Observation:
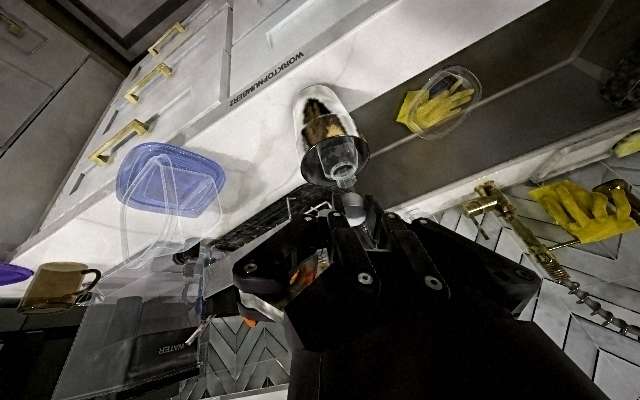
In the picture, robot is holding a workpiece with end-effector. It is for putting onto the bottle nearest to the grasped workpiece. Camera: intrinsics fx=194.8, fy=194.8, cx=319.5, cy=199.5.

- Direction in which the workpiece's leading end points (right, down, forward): [0.00, -0.60, 0.80]
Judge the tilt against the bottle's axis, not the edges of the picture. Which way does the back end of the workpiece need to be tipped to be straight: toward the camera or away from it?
The back end needs to be tipped away from the camera.
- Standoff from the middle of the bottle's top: 15.8 mm
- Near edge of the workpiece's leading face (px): (346, 192)
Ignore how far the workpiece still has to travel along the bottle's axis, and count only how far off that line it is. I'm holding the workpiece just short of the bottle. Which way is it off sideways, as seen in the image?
Left.
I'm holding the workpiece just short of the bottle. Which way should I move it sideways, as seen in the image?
Right.
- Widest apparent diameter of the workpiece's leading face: 26 px
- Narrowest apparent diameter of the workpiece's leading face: 20 px
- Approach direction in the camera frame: [-0.22, -0.83, 0.52]
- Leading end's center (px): (349, 202)
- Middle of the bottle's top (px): (347, 182)
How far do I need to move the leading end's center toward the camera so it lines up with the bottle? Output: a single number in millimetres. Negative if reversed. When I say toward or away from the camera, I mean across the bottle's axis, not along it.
8.3
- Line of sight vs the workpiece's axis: 39°
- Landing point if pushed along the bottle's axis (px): (344, 188)
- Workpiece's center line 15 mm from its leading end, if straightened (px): (354, 217)
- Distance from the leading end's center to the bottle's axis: 9.3 mm
